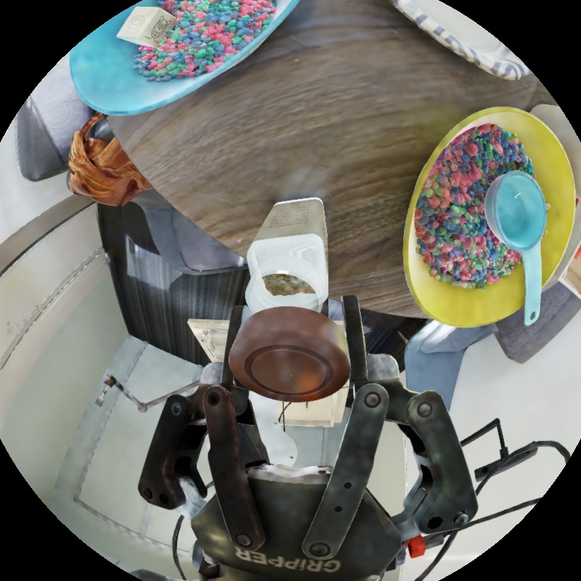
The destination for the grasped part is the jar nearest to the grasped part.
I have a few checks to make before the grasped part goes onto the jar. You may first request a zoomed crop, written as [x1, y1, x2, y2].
[210, 190, 420, 400]
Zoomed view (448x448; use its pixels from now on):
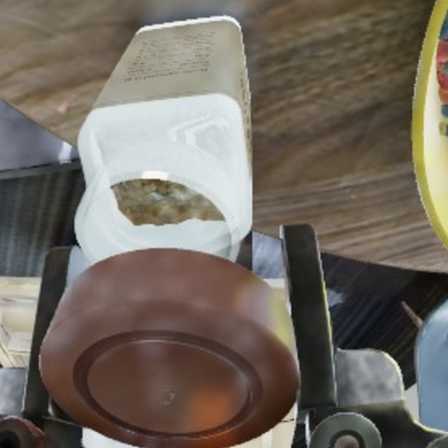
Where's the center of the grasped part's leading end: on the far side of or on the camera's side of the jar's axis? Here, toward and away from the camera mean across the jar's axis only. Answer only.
camera's side
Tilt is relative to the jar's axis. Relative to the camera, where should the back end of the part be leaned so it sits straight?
Away from the camera
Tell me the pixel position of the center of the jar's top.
[155, 239]
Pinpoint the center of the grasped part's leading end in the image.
[173, 340]
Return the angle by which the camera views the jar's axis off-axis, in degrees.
44.0
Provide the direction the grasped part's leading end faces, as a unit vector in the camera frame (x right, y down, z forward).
[0.10, -0.55, 0.83]
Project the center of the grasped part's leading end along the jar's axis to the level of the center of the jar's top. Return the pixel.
[188, 238]
